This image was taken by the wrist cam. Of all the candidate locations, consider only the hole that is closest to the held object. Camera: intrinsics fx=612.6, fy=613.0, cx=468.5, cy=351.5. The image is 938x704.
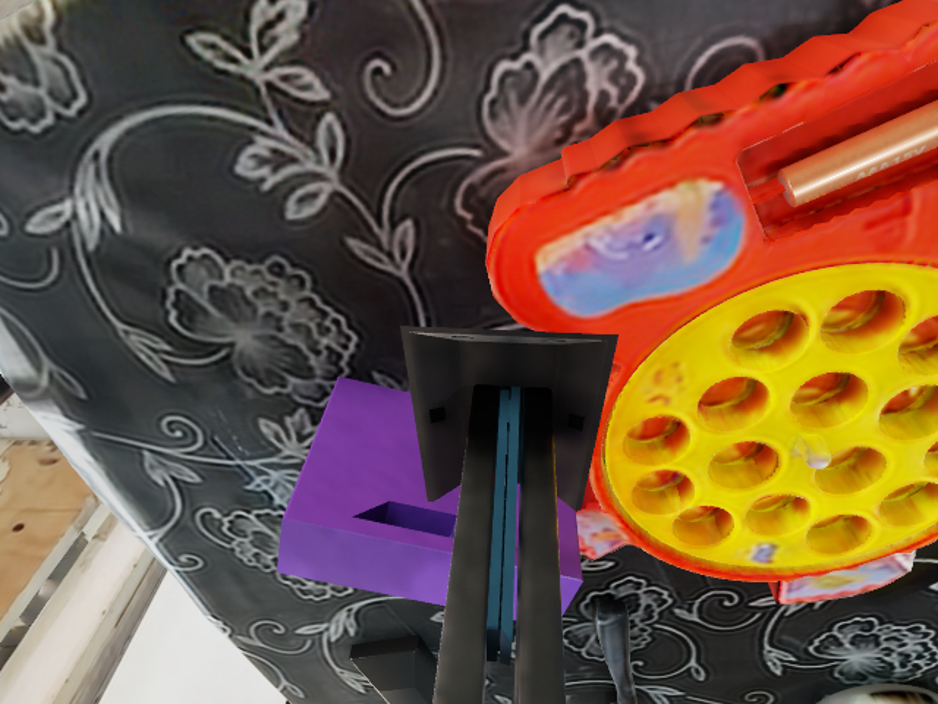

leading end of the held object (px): (504, 492)
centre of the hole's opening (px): (422, 519)
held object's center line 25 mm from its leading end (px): (505, 440)
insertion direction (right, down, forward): [-0.24, 0.79, 0.57]
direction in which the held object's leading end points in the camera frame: [0.03, 0.68, 0.73]
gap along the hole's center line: 2.8 cm
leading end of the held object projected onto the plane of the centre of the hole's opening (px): (479, 554)
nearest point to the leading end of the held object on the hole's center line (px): (441, 456)

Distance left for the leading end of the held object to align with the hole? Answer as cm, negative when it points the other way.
2.0

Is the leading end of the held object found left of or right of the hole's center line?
right

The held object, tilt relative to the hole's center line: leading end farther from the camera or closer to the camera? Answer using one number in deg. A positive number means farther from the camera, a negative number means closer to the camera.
15

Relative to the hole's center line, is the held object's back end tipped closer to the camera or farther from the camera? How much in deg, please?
15 degrees closer

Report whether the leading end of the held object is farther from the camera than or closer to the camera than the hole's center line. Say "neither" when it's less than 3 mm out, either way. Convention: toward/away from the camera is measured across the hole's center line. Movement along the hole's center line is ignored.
closer
